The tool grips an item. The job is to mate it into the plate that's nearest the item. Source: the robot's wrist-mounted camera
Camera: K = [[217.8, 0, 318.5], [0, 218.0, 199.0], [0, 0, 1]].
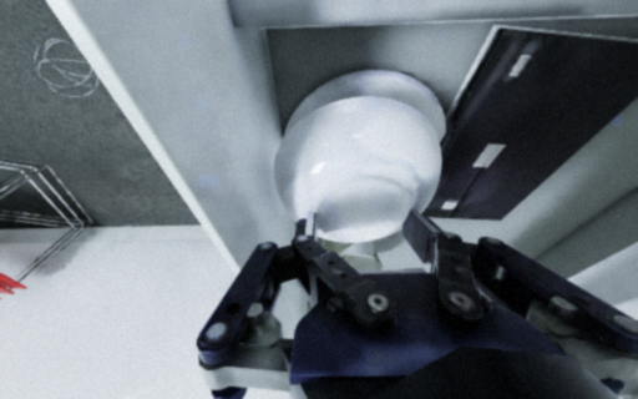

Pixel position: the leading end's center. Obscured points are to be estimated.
(354, 179)

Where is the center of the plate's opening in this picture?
(361, 158)

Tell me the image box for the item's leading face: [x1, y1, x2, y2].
[273, 96, 440, 227]

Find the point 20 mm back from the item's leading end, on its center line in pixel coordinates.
(358, 196)

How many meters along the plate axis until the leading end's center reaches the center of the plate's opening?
0.0516 m

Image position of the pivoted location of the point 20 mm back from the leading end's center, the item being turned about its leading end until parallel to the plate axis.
(357, 196)

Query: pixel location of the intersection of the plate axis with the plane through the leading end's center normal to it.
(369, 193)

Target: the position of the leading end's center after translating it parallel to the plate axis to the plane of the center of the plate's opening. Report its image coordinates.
(348, 145)

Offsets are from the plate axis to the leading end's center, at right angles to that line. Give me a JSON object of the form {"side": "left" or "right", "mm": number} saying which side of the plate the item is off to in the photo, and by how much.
{"side": "left", "mm": 9.8}

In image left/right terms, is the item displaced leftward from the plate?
Yes

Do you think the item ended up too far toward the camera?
Yes
